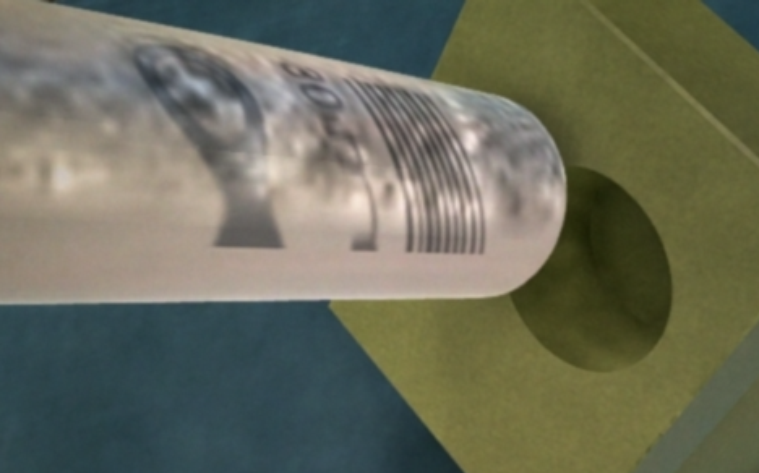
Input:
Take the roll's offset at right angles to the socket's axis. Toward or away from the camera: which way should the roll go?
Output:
Toward the camera
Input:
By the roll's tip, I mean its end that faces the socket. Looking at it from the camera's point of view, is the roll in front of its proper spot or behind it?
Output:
behind
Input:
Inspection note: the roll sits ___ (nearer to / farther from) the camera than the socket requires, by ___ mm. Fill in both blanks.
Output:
Farther from, 9.2 mm
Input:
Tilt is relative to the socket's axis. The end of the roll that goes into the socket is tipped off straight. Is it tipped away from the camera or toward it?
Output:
away
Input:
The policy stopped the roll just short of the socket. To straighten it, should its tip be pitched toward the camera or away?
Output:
Its tip should be pitched toward the camera.
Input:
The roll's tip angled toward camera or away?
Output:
away
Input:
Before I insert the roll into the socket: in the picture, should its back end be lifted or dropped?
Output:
Dropped
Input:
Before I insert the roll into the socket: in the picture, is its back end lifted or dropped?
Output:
Lifted
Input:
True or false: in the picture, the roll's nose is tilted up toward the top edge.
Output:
False
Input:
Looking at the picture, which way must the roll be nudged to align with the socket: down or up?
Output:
Down
